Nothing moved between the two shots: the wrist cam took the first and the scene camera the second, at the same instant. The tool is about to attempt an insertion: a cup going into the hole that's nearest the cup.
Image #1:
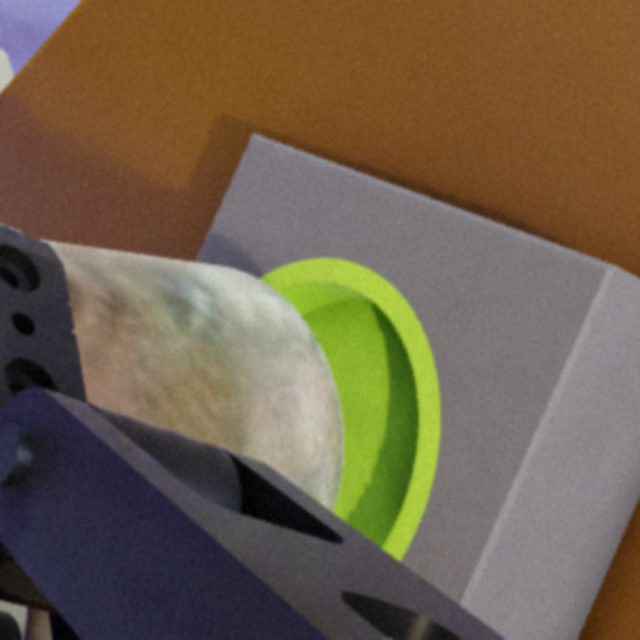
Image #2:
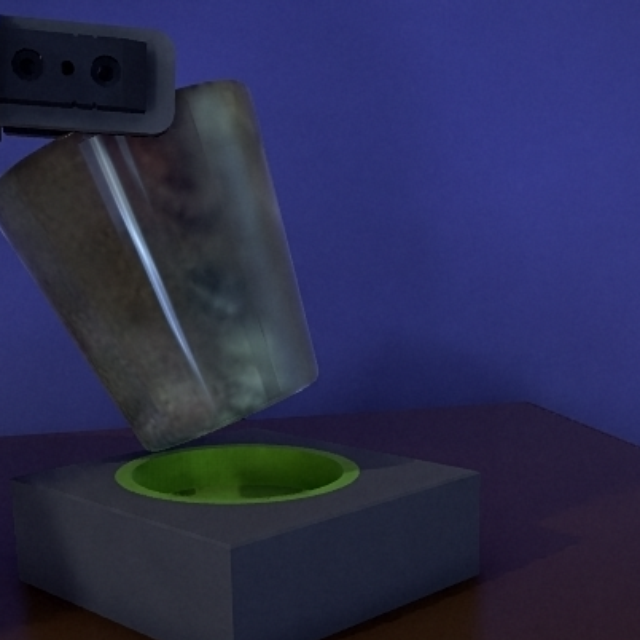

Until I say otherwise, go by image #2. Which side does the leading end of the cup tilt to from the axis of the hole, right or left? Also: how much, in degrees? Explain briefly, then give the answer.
Leading end at (234, 415)
50 mm back along its center line: (156, 240)
If it were straight, that would be at (227, 224)
The difference has a component of 72.2 px left
At about 3.88 px/mm, that's 72.2 / 3.88 = 18.6 mm
Its rear end leans asin(18.6 / 50) = 22° that way, so its leading end points right
Final answer: right, 22 degrees
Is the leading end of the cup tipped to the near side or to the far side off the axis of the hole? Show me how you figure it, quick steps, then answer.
If it were straight, the cup would be seen about 79° from end-on
It's seen about 86° from end-on
Its rear end leans 86 - 79 = 7° to the far side, so its leading end points to the near side
Final answer: near side
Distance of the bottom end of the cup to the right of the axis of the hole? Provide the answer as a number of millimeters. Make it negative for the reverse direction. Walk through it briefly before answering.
Leading end at (234, 415), hole at (237, 470)
Gap along the axis ≈ 15.4 mm
Pushed straight in, it lands at (236, 471)
Its miss has a component of 1.1 px left
Scale that way ≈ 3.7 px/mm
Offset = 1.1 / 3.7 = 0.3 mm
Final answer: -0.3
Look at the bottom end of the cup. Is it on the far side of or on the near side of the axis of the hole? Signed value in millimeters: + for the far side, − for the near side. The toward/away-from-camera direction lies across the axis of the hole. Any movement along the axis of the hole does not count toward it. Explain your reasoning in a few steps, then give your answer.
Image #2: leading end at (234, 415), hole at (237, 470)
Image #1: leading end at (228, 421), hole at (284, 443)
Let g be the gap along the axis, d the offset away from image #2's camera, and s the offset to the right in image #2
s ≈ -0.3 mm
In image #2 it looks 14.6 mm out along the axis: 0.97 g + 0.24 d = 14.6
In image #1 it looks -0.5 mm across the axis (down is positive): 0.63 d - 0.78 s = -0.5
Solving: g = 15.3 mm, d = -1.2 mm
Final answer: -1.2
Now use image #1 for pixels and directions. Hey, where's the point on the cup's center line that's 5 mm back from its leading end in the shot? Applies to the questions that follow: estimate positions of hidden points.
(209, 425)
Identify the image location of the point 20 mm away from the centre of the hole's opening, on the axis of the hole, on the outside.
(204, 415)
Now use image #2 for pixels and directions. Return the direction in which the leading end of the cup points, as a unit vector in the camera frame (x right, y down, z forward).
[0.40, 0.91, 0.13]
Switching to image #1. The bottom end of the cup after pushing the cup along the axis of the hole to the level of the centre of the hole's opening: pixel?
(289, 442)
